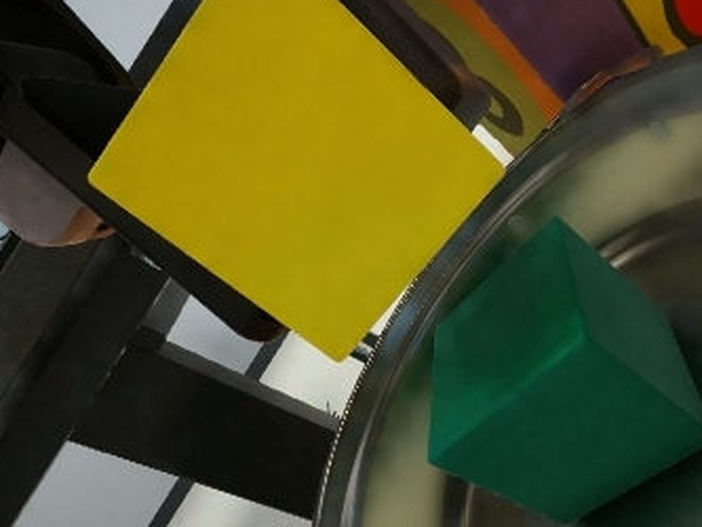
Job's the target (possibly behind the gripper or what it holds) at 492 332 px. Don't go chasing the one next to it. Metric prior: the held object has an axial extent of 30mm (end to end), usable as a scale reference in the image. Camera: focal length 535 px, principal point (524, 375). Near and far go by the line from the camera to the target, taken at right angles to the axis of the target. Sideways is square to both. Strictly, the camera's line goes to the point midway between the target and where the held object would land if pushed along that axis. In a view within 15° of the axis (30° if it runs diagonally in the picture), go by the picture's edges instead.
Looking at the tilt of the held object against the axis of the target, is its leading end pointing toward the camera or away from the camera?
toward
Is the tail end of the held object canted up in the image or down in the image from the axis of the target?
up
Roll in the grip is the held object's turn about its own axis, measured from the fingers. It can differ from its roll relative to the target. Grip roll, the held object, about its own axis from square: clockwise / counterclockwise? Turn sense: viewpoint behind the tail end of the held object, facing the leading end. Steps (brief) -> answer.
Across its leading end, its midline runs from (359, 330) to (498, 167)
Square in the fingers, that would run from (364, 323) to (498, 169)
So it's rolled about 10° counterclockwise
Answer: counterclockwise
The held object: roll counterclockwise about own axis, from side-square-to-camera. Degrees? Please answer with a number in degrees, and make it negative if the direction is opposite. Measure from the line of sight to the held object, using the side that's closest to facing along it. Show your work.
Across its leading end, its midline runs from (359, 330) to (498, 167)
Square to the camera, that would run from (357, 334) to (496, 168)
So it's rolled about 9° clockwise
Answer: -9
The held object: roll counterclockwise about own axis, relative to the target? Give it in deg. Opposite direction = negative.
+17
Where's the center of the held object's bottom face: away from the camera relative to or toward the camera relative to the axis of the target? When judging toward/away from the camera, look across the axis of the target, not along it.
away
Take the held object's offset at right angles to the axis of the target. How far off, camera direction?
2.7 mm too far from the camera.
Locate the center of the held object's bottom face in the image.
(426, 252)
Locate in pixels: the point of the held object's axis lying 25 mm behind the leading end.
(261, 109)
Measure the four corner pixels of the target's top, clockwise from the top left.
(432, 328), (555, 210), (587, 337), (423, 465)
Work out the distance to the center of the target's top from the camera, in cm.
7.7 cm
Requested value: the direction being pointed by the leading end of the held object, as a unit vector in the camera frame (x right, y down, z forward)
[0.72, 0.60, 0.34]
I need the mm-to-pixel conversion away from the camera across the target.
3.1
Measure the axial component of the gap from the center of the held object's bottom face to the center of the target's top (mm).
13.6 mm
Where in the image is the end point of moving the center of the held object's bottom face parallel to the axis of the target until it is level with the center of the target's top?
(501, 305)
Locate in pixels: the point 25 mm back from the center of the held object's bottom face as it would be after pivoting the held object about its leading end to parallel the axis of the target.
(241, 119)
